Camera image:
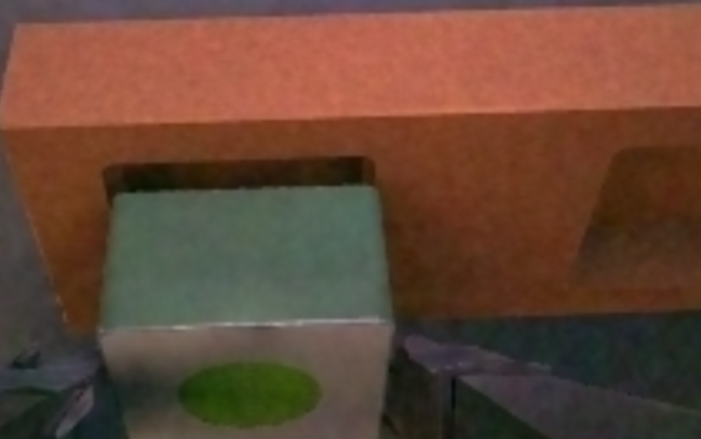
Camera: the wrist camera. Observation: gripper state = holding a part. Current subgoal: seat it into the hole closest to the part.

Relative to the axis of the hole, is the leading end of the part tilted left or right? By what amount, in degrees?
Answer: 0°
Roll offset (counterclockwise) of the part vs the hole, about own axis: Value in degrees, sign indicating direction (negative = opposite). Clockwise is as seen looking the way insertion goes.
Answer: 0
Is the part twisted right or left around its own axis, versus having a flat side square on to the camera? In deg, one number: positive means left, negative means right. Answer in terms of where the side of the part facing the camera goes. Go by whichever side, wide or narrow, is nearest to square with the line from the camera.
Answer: 2
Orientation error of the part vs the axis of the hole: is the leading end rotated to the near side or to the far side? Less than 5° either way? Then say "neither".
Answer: neither
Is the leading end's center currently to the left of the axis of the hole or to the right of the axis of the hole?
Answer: right
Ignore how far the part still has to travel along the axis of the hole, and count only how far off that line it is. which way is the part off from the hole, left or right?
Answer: right
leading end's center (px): (250, 262)
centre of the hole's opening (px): (244, 238)
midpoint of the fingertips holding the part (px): (251, 355)
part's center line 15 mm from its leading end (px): (250, 352)
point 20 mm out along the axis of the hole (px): (244, 359)
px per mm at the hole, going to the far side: 3.7
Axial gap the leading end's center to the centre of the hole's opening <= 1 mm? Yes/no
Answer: no
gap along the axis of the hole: 3.2 mm
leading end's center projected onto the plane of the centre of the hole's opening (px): (250, 244)
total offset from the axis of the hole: 1.8 mm
